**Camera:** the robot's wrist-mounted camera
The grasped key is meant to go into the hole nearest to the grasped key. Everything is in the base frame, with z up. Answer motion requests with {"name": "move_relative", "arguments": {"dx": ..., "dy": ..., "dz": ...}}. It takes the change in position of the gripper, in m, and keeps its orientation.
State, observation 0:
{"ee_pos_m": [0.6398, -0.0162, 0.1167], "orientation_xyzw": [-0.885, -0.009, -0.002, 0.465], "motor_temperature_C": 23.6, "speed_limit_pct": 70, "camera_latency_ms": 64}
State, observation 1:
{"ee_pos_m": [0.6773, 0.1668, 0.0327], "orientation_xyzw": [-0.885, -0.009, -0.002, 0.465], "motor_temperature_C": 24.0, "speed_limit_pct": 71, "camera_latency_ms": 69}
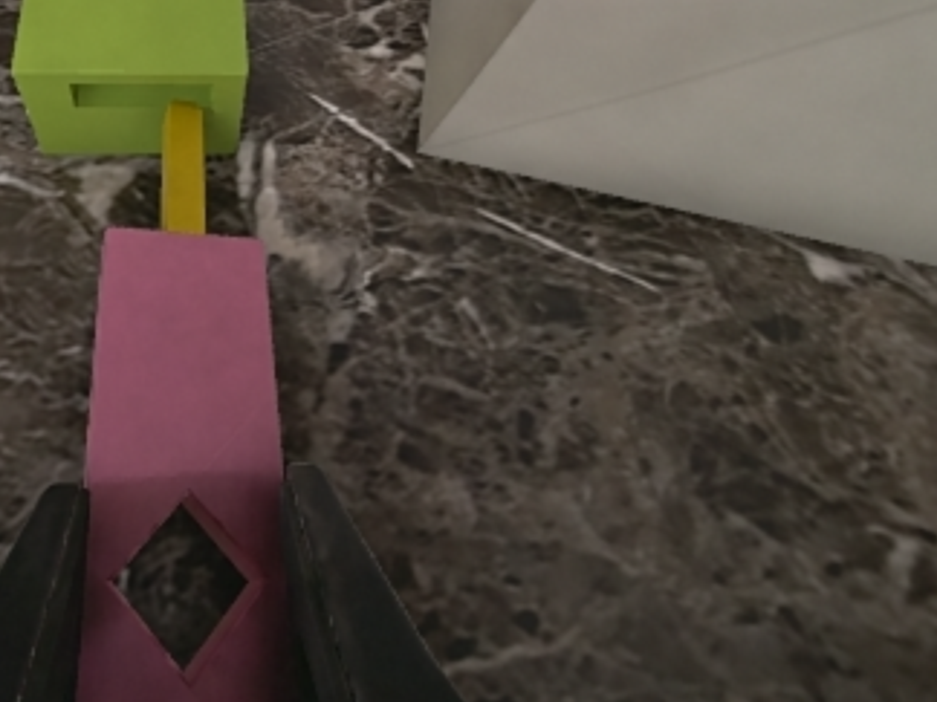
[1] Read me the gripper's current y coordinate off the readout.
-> 0.1668
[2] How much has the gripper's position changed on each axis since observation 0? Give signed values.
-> [0.0375, 0.1830, -0.0840]
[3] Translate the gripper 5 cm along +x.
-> {"name": "move_relative", "arguments": {"dx": 0.0500, "dy": 0.0000, "dz": 0.0000}}
